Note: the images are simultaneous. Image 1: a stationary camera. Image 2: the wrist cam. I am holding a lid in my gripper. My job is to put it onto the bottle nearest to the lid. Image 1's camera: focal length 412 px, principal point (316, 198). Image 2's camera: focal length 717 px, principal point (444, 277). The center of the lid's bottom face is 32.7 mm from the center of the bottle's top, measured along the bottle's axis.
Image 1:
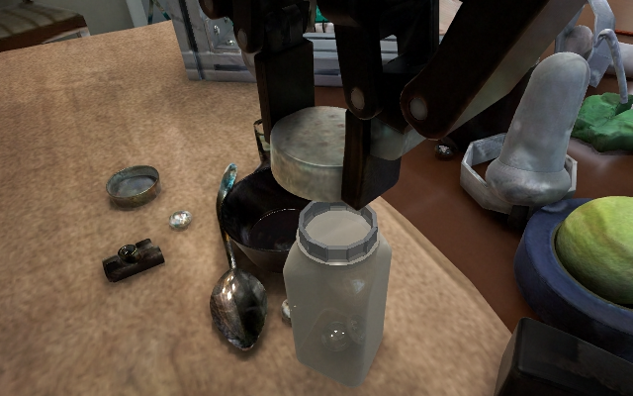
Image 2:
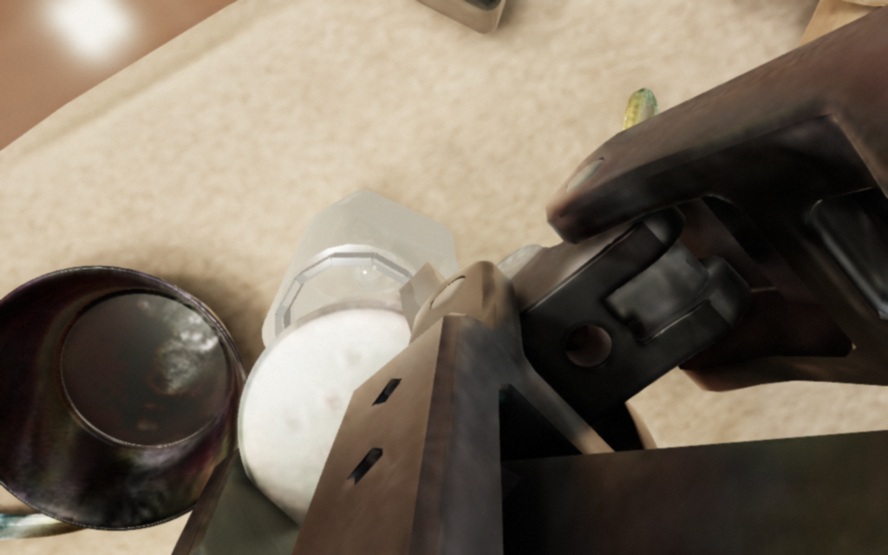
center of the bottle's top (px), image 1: (337, 219)
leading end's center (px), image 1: (325, 168)
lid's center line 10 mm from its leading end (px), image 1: (326, 146)
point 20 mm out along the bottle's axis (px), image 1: (337, 184)
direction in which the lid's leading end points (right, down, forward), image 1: [-0.05, 0.75, 0.66]
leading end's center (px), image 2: (370, 404)
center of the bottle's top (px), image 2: (352, 334)
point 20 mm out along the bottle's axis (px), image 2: (343, 360)
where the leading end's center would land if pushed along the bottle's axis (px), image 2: (380, 352)
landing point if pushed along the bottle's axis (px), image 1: (327, 229)
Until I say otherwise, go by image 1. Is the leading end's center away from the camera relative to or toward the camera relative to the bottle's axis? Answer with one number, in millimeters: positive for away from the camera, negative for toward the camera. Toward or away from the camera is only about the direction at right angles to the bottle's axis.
-6
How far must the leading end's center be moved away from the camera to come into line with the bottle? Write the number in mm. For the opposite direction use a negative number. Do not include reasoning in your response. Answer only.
6
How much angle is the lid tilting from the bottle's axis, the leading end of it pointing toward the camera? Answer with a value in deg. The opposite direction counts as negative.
-0.5
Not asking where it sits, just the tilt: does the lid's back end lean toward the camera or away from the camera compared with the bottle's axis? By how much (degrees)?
toward, 0.5°
